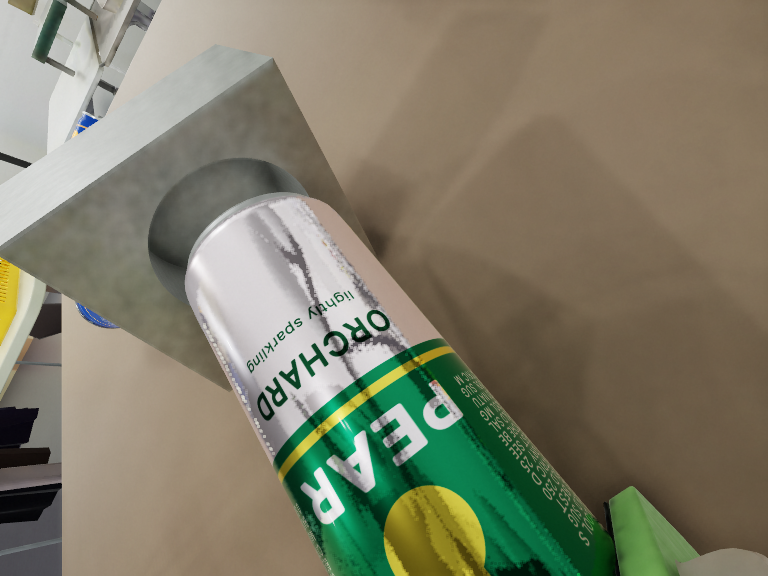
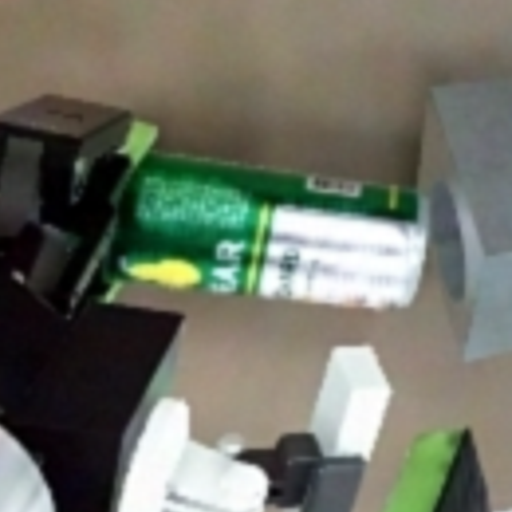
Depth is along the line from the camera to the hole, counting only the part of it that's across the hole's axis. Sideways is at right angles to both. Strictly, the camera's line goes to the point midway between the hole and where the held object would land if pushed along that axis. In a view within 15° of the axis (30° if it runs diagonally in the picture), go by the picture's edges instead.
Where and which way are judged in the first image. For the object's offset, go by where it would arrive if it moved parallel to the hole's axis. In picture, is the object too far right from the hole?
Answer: Yes
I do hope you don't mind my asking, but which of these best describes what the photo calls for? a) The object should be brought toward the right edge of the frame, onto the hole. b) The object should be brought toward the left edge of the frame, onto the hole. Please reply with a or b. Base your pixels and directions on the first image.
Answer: b
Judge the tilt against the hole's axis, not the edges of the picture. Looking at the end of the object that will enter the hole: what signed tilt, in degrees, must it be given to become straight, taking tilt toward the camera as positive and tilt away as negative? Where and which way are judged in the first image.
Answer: -17.0°
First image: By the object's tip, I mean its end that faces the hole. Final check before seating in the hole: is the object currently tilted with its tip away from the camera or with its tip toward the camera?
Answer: It is tilted with its tip 17.0° toward the camera.
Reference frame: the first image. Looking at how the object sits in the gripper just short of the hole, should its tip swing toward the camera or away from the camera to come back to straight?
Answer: Its tip should swing 17.0° away from the camera.
